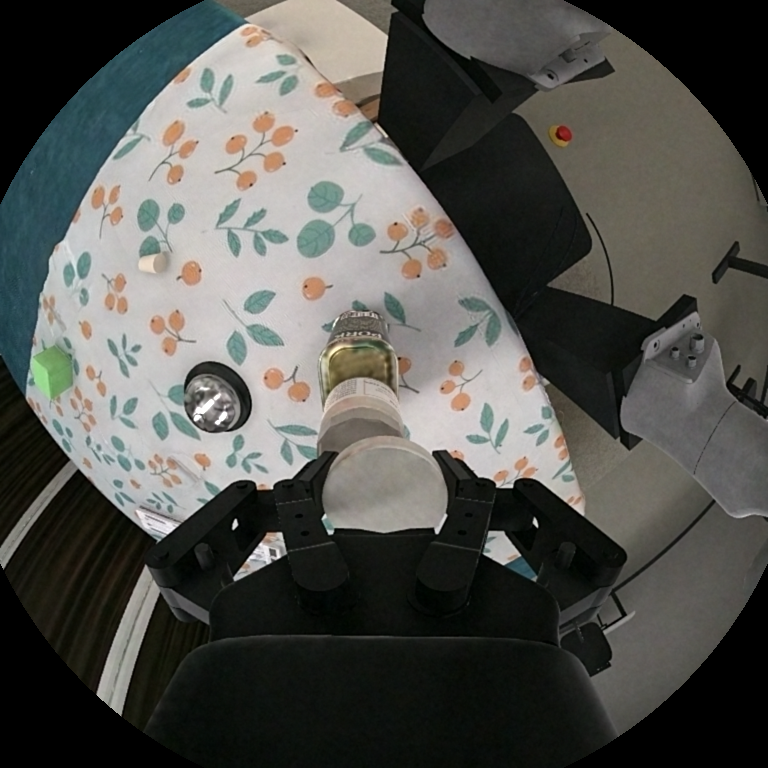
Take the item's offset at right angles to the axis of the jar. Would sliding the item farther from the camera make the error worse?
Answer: Yes
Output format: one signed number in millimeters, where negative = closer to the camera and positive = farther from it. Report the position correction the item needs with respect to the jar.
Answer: -3.0
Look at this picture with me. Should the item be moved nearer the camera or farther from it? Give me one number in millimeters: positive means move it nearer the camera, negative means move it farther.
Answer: +3.0 mm
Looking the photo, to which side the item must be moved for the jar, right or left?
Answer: Left
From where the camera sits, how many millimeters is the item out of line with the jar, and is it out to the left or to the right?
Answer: 10.4 mm, to the right
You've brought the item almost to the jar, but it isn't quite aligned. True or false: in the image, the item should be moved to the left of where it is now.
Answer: True
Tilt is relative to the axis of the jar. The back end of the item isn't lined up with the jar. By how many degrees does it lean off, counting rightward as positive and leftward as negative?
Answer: -4°
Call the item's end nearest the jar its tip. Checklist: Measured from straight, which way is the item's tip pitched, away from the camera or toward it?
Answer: The tip is pitched 15° away from the camera.
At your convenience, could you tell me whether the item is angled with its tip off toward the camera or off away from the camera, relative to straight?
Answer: Away
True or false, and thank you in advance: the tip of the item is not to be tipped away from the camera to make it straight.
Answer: True
